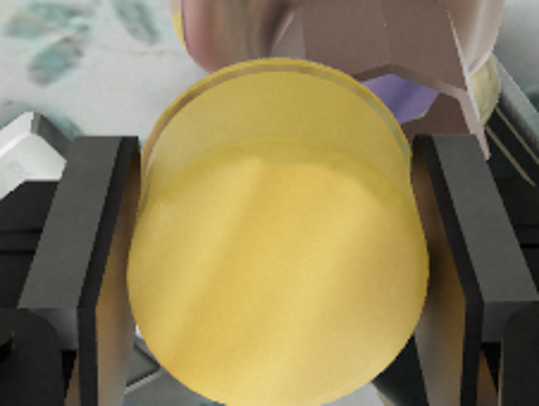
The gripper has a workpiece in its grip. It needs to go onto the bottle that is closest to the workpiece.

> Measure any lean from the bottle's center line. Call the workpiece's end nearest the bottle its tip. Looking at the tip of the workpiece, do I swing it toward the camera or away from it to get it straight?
Toward
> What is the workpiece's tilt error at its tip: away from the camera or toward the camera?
The tip is off by 15° away from the camera.
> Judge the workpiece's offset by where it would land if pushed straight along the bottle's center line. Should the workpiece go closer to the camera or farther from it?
Farther
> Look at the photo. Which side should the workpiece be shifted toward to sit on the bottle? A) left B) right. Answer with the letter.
B
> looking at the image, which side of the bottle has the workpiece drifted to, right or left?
left
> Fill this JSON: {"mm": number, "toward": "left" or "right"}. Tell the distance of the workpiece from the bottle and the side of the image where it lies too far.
{"mm": 12.9, "toward": "left"}
